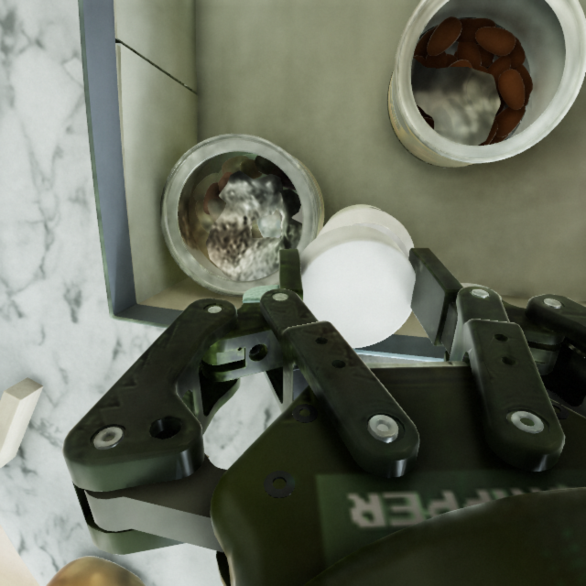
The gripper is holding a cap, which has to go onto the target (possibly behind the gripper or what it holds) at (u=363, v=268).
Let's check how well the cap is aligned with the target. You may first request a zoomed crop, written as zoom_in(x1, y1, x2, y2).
zoom_in(240, 180, 440, 380)
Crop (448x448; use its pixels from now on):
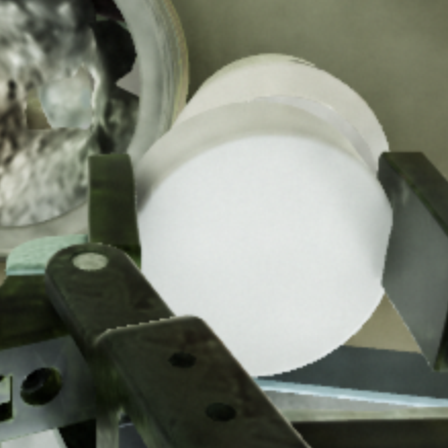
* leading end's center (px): (244, 224)
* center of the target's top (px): (276, 197)
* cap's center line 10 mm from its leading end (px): (254, 248)
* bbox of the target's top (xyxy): [176, 96, 380, 295]
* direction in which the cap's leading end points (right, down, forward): [-0.05, -0.45, 0.89]
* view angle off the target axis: 10°
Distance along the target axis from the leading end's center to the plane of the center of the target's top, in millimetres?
Hard to tell from nearly end-on: roughly 8 to 28 mm. A look from the side would settle it.
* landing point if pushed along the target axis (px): (245, 205)
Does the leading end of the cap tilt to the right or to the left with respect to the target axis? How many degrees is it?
10° left
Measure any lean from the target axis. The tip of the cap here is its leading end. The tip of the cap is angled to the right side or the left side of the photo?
It is angled to the left side.
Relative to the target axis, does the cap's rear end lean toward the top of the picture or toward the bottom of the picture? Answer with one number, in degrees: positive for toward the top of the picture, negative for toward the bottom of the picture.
-14
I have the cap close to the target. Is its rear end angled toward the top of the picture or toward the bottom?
Bottom
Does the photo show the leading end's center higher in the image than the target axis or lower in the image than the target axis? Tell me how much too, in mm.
2 mm lower
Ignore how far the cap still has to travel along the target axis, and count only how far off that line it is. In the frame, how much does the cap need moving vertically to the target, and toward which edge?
2 mm, toward the top edge
